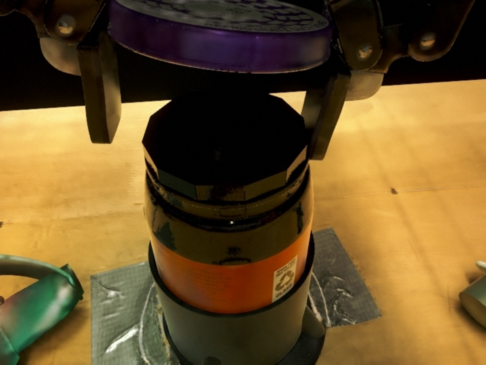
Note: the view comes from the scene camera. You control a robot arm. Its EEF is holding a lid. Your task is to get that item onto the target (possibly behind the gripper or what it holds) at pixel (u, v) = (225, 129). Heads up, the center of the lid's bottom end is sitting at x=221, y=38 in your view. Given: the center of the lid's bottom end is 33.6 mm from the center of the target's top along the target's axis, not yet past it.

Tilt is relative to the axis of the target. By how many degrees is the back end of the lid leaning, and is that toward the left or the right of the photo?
8°, toward the right.
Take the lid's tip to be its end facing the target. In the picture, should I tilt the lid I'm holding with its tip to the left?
No
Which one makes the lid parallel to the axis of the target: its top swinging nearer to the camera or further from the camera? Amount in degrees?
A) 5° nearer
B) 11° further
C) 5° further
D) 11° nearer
D
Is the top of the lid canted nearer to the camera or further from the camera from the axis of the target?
further
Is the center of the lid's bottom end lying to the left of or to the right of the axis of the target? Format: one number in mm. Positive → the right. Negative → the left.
0
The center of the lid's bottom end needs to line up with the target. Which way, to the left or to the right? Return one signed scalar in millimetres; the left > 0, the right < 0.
0
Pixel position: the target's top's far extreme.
x=223, y=86
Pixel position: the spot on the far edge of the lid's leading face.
x=218, y=16
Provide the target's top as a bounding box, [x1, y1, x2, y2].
[143, 86, 306, 186]
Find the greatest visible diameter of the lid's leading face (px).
223 px
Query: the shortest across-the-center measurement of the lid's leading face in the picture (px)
55 px
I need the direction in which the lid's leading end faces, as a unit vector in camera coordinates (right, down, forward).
[-0.12, 0.84, 0.53]
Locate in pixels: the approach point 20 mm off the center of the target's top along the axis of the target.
x=223, y=79
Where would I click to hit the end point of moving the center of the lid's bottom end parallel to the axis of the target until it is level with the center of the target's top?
x=225, y=126
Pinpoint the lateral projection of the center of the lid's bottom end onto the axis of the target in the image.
x=221, y=40
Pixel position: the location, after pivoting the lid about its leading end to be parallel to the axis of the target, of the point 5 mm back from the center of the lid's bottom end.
x=220, y=21
